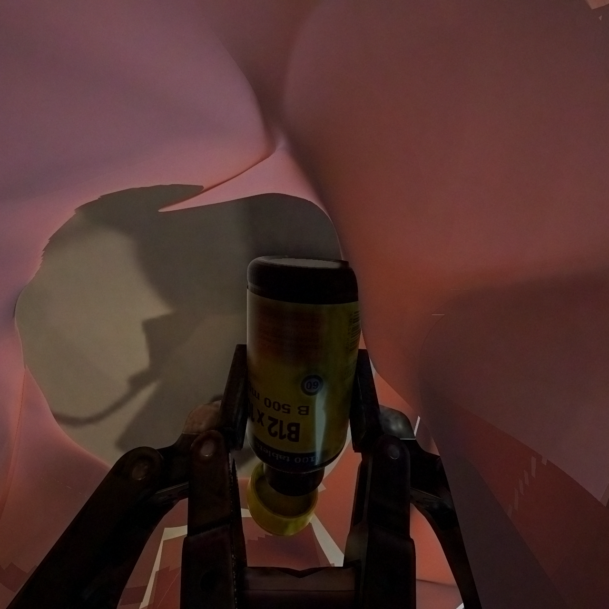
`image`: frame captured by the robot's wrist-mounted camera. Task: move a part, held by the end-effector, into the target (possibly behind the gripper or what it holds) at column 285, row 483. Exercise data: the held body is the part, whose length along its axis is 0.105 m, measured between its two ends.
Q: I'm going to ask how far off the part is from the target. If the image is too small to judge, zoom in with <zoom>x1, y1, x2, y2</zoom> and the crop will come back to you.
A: <zoom>130, 229, 510, 609</zoom>
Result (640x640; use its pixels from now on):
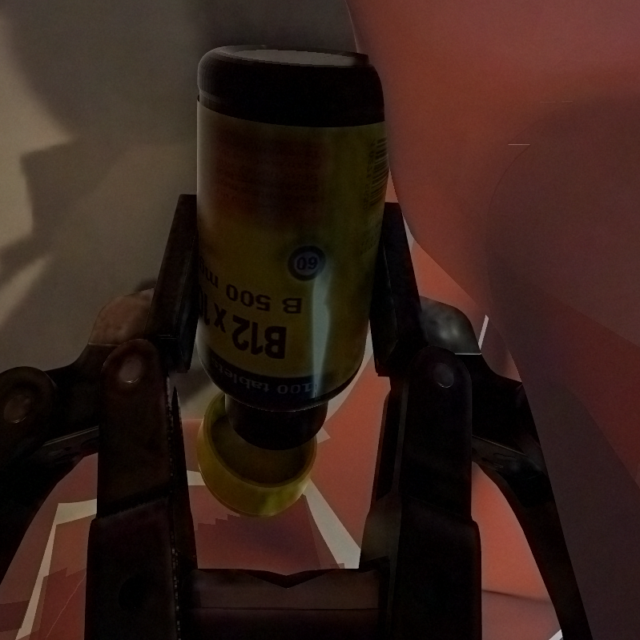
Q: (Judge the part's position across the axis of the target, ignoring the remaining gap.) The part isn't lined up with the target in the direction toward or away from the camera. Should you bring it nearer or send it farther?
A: Farther
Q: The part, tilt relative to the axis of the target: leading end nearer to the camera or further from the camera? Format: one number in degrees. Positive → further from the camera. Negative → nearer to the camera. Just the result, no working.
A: 6
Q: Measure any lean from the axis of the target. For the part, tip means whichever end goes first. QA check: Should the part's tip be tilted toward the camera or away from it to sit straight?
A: The tip should be tilted 6° toward the camera.
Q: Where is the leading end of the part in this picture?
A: (276, 399)
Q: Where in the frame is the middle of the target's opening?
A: (261, 429)
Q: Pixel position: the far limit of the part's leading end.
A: (288, 360)
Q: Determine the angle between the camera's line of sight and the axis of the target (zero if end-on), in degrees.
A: 43°
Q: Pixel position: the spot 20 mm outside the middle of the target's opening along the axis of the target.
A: (277, 381)
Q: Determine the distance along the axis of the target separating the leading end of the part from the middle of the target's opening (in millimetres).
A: 22.9 mm
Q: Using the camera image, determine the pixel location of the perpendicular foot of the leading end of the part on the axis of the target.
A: (279, 374)
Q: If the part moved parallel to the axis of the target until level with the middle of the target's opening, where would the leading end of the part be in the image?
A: (257, 457)
